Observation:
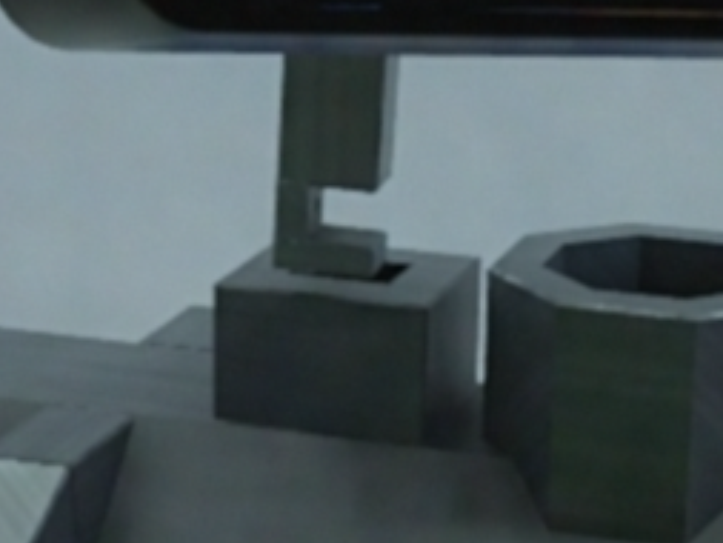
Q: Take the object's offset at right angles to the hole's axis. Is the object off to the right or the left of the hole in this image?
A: The left

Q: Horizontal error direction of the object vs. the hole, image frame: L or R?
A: L

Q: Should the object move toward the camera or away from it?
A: away

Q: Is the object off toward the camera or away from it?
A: toward

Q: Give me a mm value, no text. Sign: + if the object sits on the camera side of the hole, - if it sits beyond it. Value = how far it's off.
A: 8.7

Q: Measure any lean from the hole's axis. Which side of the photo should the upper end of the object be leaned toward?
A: The left.

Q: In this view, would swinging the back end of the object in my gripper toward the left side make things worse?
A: No
